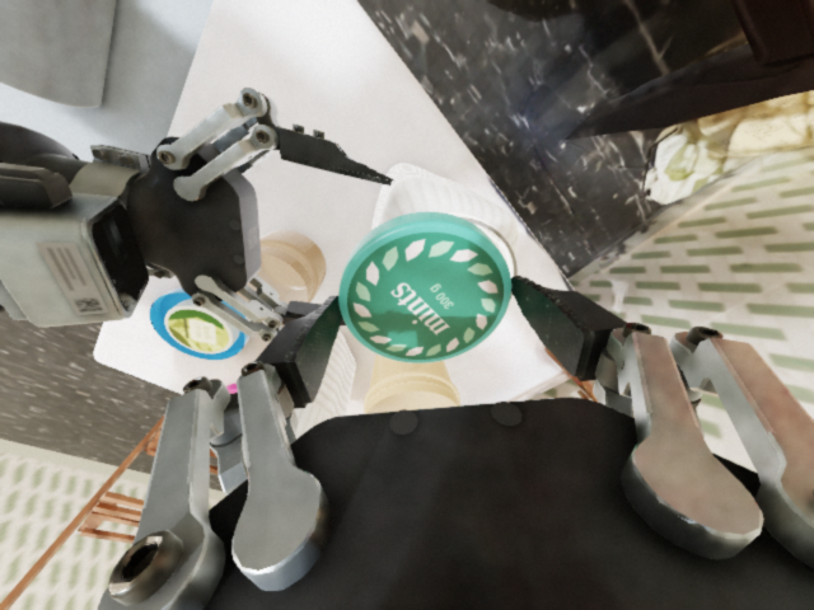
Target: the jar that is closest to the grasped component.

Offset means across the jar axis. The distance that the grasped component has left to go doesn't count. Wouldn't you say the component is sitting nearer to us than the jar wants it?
Yes
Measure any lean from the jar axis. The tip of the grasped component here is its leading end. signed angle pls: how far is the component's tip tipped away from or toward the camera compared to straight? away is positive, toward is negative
-4°
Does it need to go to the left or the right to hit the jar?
right
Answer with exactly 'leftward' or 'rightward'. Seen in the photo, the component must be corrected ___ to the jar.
rightward
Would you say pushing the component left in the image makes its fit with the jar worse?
Yes
